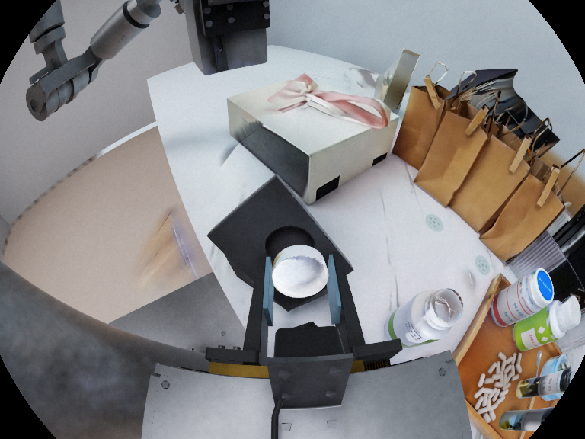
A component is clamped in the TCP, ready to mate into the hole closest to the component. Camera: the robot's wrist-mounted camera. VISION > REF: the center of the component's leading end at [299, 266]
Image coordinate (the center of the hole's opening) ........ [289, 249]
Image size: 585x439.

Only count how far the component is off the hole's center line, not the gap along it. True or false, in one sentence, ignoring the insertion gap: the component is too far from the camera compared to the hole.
True, it is too far from the camera.
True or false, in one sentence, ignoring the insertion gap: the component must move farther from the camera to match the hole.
False, it must not move farther from the camera.
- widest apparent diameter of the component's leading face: 52 px
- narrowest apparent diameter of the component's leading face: 40 px
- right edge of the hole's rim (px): [315, 248]
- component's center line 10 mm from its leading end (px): [299, 275]
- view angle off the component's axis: 39°
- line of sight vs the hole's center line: 28°
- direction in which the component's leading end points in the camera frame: [-0.02, -0.45, 0.89]
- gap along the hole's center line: 14.6 mm
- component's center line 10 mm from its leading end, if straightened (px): [299, 273]
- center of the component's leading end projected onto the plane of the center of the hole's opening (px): [298, 256]
